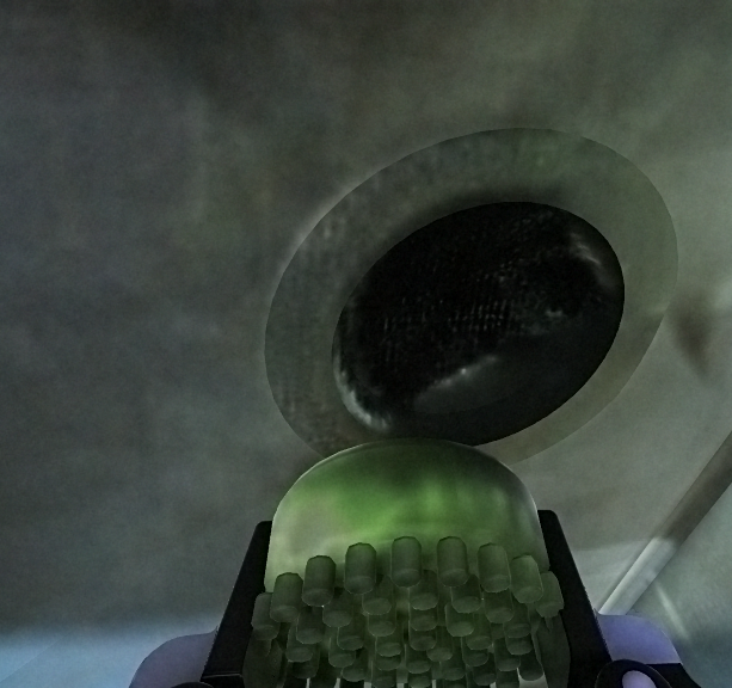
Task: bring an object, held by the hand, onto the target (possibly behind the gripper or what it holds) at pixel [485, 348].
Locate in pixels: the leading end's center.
[406, 515]

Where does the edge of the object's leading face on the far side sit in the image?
[436, 574]

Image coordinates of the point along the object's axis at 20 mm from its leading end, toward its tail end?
[409, 596]

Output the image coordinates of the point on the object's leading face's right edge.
[524, 487]

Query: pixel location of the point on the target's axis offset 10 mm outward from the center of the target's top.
[498, 371]

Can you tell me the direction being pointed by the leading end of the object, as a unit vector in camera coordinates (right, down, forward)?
[-0.08, -0.60, 0.79]

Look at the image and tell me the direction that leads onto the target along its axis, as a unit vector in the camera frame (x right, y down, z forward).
[-0.26, -0.61, 0.75]

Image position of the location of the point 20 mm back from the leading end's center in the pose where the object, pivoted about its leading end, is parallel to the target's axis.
[426, 595]

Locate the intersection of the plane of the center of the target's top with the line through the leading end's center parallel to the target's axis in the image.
[383, 425]

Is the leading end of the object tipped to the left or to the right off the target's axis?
Right

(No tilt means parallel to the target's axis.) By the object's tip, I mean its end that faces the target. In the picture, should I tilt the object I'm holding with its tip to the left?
Yes

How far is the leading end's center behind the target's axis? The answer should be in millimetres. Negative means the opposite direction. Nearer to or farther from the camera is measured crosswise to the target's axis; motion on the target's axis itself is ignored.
14.1

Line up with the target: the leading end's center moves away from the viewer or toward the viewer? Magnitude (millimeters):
Toward, 14.1 mm

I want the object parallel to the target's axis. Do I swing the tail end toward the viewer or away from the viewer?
Away

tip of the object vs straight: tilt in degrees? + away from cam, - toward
+4.4°
